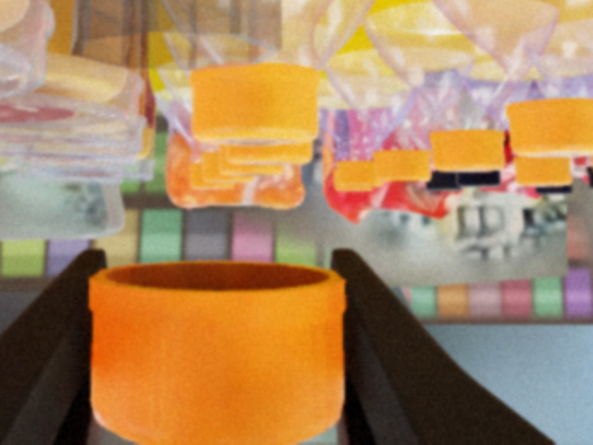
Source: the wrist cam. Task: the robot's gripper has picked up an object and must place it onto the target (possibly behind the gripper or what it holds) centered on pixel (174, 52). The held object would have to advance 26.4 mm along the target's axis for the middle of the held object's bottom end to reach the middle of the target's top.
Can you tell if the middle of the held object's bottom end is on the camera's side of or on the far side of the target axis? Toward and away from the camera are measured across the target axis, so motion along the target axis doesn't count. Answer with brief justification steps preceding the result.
Leading end at [217, 274], target at [174, 52]
Gap along the axis ≈ 26.4 mm
Pushed straight on, it lands at [218, 64]
Its miss has a component of 12.1 px away from the camera
Scale that way ≈ 1.46 px/mm
Offset = 12.1 / 1.46 = 8.3 mm
Answer: Far side

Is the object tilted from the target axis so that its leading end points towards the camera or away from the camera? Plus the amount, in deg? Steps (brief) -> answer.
If it were straight, the object would be seen about 94° from end-on
It's seen about 97° from end-on
Its back end leans 97 - 94 = 3° away from the camera, so its leading end points towards the camera
Answer: Towards, 3 degrees

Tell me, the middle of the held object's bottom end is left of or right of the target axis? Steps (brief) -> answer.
Leading end at [217, 274], target at [174, 52]
Gap along the axis ≈ 26.4 mm
Pushed straight on, it lands at [218, 64]
Its miss has a component of 44.3 px right
Scale that way ≈ 7.86 px/mm
Offset = 44.3 / 7.86 = 5.6 mm
Answer: Right

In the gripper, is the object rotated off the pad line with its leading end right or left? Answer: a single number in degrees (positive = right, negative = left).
0

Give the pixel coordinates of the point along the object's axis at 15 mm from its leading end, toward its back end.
[217, 405]

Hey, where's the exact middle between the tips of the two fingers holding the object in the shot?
[219, 284]

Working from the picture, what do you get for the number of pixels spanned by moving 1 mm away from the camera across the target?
1.6

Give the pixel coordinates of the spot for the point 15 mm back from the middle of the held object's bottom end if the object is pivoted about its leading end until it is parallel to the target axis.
[217, 407]
